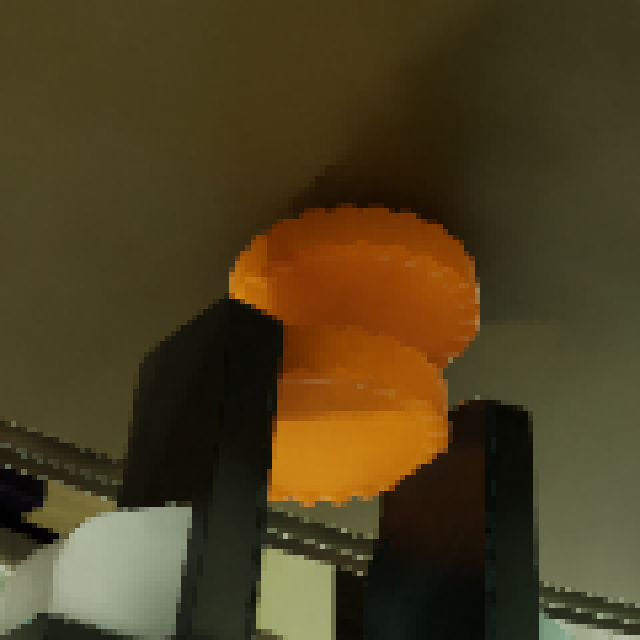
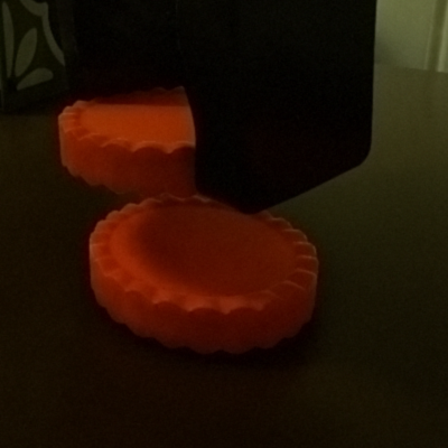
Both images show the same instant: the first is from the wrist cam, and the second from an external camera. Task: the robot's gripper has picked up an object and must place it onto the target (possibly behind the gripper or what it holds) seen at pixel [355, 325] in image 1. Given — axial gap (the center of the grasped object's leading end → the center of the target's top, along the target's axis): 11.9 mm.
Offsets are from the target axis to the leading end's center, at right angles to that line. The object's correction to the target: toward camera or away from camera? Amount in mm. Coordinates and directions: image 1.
Away from camera, 2 mm.

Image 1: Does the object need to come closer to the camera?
No.

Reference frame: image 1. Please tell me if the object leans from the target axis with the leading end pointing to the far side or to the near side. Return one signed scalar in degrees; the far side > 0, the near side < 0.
-1
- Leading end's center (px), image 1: (312, 396)
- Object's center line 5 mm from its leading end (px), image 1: (312, 432)
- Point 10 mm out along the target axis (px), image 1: (357, 391)
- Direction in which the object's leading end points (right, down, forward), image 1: [-0.03, -0.70, 0.71]
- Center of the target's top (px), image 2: (198, 239)
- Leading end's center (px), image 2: (168, 153)
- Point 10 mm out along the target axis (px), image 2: (199, 175)
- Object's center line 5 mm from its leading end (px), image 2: (167, 121)
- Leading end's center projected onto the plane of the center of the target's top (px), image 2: (167, 226)
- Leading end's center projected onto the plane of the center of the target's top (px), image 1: (312, 317)

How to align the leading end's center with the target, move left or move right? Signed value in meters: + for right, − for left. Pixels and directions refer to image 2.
+0.005

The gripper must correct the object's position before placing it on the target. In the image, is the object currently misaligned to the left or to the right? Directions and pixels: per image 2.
To the left
